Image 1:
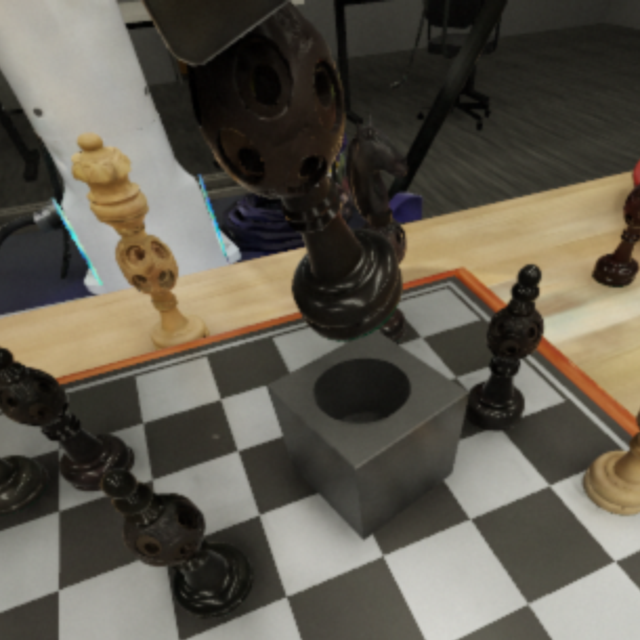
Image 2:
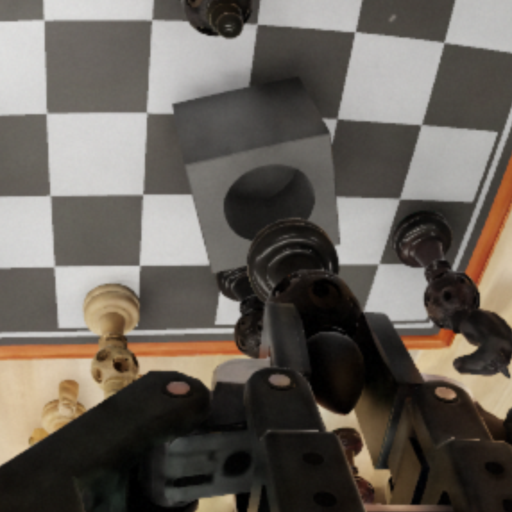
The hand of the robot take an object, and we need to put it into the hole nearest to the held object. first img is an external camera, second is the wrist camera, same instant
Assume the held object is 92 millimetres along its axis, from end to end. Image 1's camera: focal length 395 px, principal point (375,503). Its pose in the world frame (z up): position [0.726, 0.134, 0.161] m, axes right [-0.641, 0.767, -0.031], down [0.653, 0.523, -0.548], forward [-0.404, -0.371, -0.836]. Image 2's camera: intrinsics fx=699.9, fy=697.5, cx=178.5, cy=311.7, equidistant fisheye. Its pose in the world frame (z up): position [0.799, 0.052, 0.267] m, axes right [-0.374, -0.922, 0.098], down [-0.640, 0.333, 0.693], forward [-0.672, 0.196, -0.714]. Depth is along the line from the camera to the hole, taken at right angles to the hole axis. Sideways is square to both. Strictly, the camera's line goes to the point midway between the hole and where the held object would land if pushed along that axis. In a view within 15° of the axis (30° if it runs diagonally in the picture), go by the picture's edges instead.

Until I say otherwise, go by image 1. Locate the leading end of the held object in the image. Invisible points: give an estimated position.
(353,300)
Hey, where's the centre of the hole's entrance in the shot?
(361,388)
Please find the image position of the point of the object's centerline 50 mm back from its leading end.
(260,73)
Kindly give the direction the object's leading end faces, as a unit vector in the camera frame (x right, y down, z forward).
[0.26, 0.30, 0.92]
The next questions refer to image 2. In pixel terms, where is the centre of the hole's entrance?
(270,204)
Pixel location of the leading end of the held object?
(289,259)
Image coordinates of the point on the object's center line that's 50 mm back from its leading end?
(313,328)
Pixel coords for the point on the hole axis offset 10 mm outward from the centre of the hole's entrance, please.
(275,221)
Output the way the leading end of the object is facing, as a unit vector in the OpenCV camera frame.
[0.02, -0.42, 0.91]
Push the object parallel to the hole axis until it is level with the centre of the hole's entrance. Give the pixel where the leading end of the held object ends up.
(270,203)
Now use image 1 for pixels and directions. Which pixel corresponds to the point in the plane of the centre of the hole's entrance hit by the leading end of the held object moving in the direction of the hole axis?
(360,388)
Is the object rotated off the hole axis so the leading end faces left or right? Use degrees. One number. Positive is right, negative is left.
15
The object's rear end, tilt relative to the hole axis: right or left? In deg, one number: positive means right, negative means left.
-15
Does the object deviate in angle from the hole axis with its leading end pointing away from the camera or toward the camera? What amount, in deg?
away, 14°
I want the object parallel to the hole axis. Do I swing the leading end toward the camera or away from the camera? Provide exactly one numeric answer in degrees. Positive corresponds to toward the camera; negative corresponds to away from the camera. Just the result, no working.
14
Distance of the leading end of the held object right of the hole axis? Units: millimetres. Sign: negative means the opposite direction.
-1
